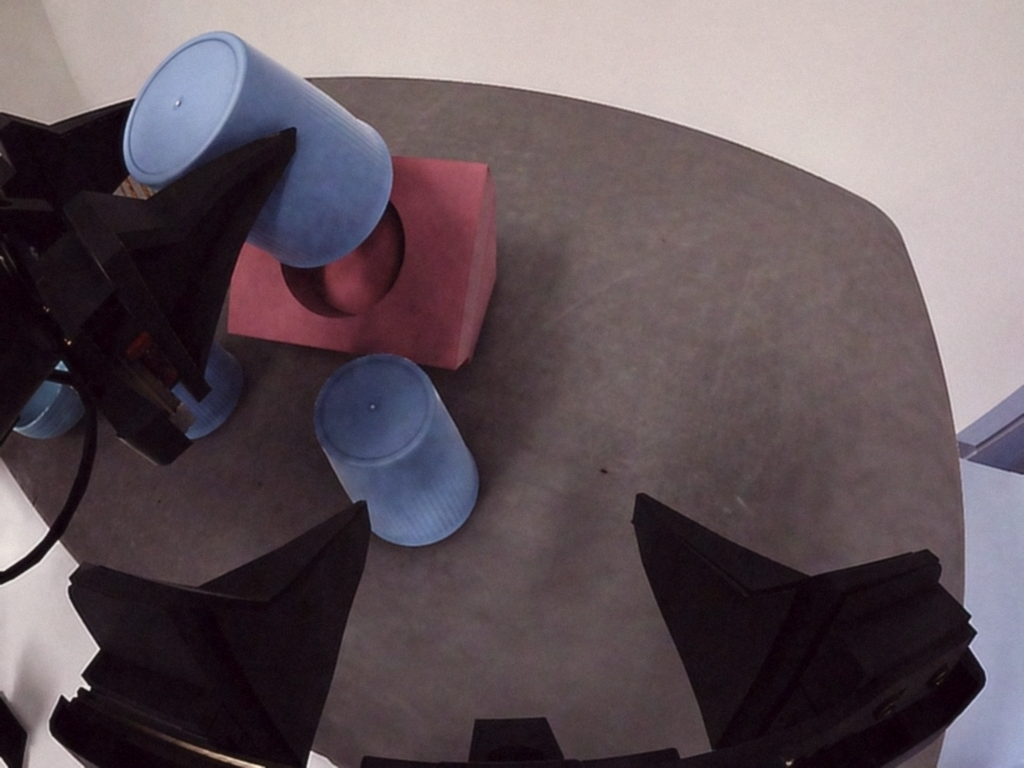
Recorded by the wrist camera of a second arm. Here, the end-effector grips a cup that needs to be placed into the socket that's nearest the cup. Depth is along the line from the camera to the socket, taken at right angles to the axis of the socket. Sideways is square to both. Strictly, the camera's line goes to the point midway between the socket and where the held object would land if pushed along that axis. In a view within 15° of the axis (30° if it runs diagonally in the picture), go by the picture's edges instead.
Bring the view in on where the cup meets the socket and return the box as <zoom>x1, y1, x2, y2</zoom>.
<zoom>150, 0, 580, 430</zoom>
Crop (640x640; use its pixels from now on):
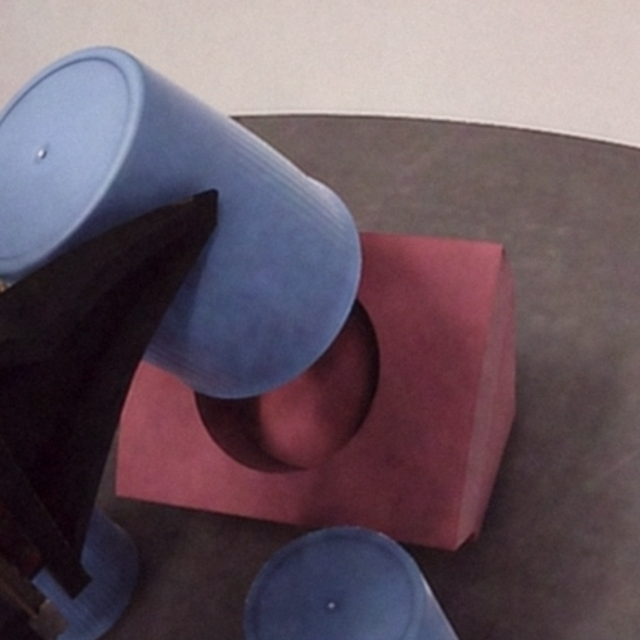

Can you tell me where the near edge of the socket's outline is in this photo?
x=373, y=401

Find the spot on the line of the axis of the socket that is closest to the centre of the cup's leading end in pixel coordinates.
x=228, y=360

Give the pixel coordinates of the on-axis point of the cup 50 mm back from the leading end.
x=171, y=233

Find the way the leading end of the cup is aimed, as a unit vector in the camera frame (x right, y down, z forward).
[0.06, -0.10, 0.99]

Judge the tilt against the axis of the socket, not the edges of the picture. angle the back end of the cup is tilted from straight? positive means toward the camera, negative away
-3°

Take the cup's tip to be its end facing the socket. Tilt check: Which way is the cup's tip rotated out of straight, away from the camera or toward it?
The tip is rotated 3° toward the camera.

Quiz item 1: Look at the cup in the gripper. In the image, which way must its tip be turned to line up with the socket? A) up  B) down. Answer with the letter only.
A

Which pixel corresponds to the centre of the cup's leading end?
x=249, y=281

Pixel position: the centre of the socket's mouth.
x=280, y=370

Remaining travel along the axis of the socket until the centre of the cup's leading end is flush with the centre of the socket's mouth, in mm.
46 mm

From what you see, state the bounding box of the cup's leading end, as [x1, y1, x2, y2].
[152, 174, 362, 398]

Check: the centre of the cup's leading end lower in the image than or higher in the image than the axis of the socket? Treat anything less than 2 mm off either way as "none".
Higher

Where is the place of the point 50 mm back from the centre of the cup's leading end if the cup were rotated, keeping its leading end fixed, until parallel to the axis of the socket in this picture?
x=172, y=249

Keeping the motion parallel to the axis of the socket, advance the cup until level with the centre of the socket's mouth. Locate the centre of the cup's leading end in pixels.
x=298, y=303

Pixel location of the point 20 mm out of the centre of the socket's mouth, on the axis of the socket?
x=259, y=366
